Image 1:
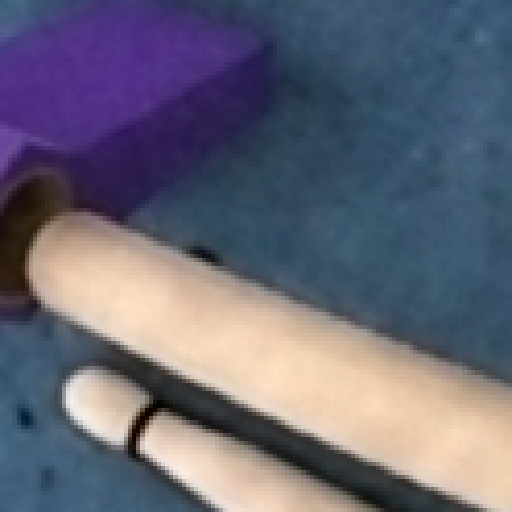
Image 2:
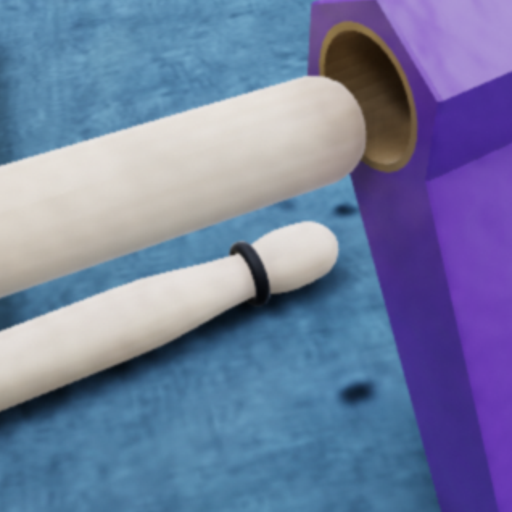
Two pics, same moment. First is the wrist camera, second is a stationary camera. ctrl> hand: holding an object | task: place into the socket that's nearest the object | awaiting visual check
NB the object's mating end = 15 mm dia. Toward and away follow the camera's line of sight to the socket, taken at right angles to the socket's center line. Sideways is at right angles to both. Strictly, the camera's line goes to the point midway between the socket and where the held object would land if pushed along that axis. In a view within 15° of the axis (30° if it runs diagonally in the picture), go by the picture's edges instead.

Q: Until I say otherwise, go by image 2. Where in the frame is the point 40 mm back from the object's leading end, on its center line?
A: (85, 203)
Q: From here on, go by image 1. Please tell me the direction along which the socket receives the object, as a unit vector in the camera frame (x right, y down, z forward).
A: [-0.88, -0.22, 0.43]
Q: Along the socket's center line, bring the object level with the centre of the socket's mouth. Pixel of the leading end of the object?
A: (40, 246)
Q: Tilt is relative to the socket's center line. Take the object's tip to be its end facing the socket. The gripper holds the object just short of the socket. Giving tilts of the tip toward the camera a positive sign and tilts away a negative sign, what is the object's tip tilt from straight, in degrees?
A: -4.9°
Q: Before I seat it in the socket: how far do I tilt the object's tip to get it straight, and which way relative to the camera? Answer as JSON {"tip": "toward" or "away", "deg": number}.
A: {"tip": "toward", "deg": 4.9}
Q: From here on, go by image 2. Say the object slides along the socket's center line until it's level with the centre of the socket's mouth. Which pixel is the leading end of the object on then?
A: (357, 116)
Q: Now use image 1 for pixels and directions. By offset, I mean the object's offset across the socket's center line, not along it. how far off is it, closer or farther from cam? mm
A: farther, 4 mm
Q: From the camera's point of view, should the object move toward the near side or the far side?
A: Toward the near side.
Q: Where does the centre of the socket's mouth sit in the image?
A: (27, 236)
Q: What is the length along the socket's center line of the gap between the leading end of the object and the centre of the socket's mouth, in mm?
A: 2 mm
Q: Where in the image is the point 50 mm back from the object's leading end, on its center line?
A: (337, 383)
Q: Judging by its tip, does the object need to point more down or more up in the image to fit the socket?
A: down
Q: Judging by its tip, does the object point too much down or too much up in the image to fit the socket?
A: up
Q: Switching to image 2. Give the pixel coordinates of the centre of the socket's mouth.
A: (365, 98)
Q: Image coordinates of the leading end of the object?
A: (347, 121)
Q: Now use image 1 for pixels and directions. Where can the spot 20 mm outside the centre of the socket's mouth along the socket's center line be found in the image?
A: (139, 284)
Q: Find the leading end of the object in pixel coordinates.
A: (49, 250)
